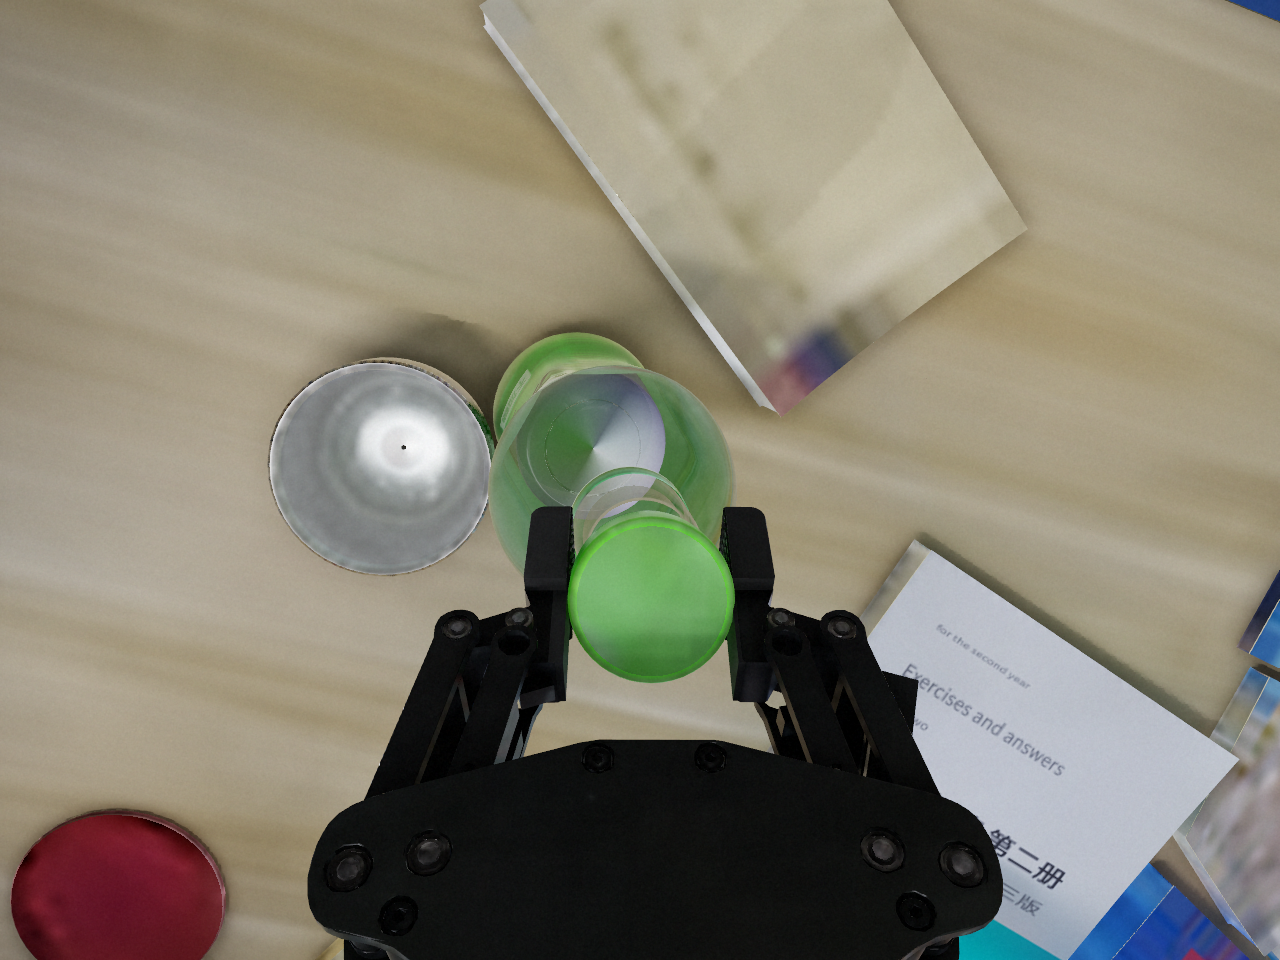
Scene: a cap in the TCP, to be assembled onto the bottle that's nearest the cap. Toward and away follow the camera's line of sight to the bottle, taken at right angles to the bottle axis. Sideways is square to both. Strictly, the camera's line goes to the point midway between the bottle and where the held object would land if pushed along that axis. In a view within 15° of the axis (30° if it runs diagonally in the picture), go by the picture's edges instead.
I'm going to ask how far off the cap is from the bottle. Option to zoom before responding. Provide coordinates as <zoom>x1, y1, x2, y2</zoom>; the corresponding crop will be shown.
<zoom>500, 440, 820, 760</zoom>
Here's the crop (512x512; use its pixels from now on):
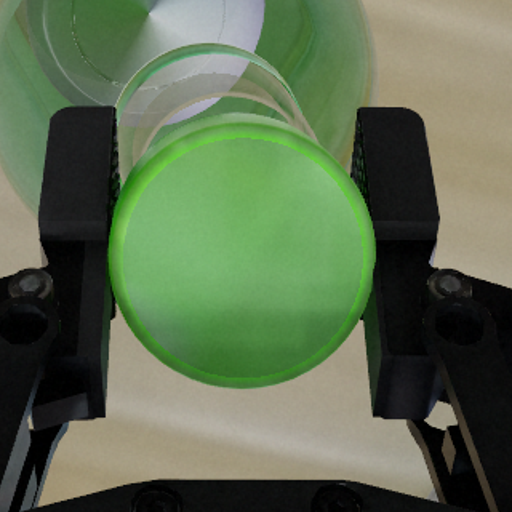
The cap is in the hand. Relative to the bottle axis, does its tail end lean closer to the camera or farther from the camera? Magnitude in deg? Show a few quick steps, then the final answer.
Leading end at (236, 236)
10 mm back along its center line: (237, 246)
If it were straight, that would be at (246, 264)
The difference has a component of 18.6 px closer to the camera
At about 8.26 px/mm, that's 18.6 / 8.26 = 2.3 mm
Its tail end leans asin(2.3 / 10) = 13° that way, so its leading end points farther from the camera
So: 13° closer
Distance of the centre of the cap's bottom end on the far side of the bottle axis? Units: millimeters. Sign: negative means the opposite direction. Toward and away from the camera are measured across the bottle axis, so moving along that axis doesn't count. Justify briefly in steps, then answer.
Leading end at (236, 236), bottle at (226, 180)
Gap along the axis ≈ 5.7 mm
Pushed straight on, it lands at (230, 222)
Its miss has a component of 40.2 px farther from the camera
Scale that way ≈ 7.64 px/mm
Offset = 40.2 / 7.64 = 5.3 mm
So: 5.3
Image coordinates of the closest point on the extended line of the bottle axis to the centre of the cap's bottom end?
(231, 193)
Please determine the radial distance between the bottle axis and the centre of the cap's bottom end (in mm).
5.4
